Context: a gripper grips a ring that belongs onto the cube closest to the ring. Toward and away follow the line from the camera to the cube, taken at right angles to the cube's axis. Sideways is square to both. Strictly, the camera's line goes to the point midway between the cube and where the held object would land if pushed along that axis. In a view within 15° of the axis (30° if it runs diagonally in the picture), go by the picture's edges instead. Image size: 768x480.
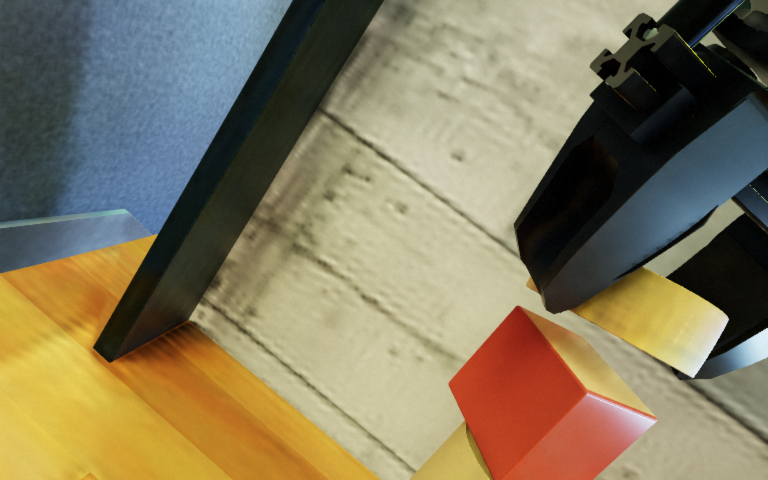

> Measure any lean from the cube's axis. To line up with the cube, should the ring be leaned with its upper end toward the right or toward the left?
Its upper end should be leaned toward the right.

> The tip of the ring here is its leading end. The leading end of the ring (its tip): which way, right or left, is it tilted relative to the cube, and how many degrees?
Right, 13°

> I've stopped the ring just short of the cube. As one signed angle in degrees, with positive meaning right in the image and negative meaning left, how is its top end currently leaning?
-13°

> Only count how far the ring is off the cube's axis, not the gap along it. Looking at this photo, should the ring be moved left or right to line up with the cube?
It should be moved right.

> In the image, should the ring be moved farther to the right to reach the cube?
Yes

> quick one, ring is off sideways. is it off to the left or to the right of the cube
to the left

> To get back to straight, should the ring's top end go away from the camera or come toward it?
Toward
